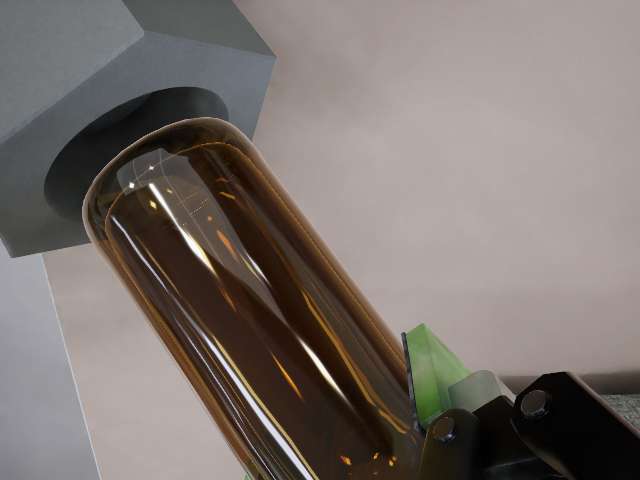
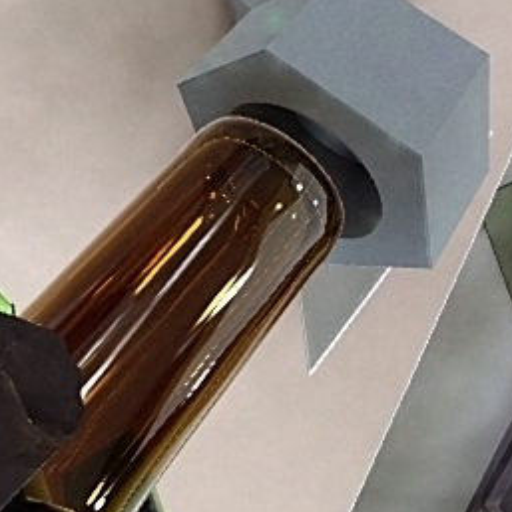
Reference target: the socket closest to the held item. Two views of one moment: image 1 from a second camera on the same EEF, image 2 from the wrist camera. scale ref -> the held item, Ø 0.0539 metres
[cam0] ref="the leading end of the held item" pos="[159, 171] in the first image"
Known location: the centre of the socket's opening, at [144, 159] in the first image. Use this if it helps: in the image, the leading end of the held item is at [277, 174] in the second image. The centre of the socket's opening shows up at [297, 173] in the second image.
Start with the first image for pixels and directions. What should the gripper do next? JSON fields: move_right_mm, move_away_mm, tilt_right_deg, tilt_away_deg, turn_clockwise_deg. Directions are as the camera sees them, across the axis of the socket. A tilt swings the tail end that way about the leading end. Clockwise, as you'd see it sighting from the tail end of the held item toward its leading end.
{"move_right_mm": -1.9, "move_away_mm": -6.0, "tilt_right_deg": -1, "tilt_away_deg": -2, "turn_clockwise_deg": 0}
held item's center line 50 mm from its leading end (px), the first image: [257, 307]
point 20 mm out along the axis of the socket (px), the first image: [181, 214]
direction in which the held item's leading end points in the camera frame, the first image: [-0.59, -0.79, 0.16]
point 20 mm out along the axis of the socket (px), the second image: [260, 220]
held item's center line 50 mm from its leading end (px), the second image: [171, 296]
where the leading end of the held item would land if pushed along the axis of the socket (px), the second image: [281, 169]
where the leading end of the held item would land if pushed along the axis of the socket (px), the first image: [155, 164]
